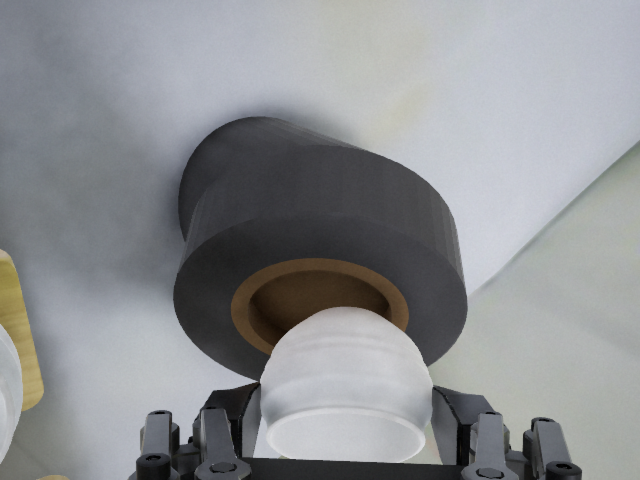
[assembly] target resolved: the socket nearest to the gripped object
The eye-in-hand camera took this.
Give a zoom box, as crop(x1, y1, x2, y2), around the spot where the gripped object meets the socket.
crop(180, 150, 510, 480)
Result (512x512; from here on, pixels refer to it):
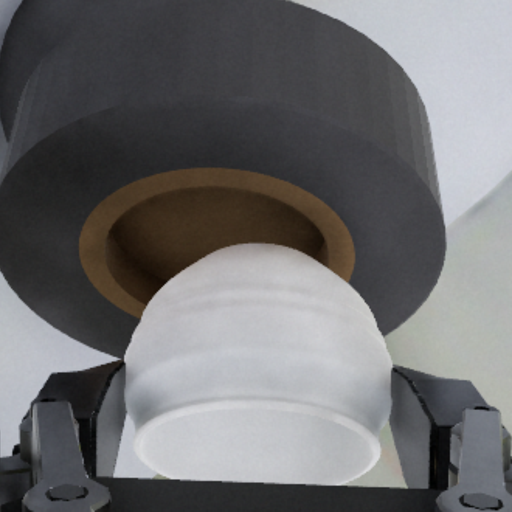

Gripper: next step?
Tilt the gripped object's back end 6 deg toward the camera, pivoting on its leading end. Move the gripped object 10.7 mm left. Then push it straight in.
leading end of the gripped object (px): (259, 275)
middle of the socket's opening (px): (216, 260)
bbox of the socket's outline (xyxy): [104, 186, 329, 322]
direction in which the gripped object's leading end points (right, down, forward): [0.04, -0.79, 0.62]
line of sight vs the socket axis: 53 deg
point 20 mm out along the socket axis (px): (212, 328)
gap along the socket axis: 4.6 mm
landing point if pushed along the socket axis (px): (259, 260)
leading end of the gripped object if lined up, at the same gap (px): (215, 275)
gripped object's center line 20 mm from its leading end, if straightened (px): (257, 345)
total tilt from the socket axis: 6 deg
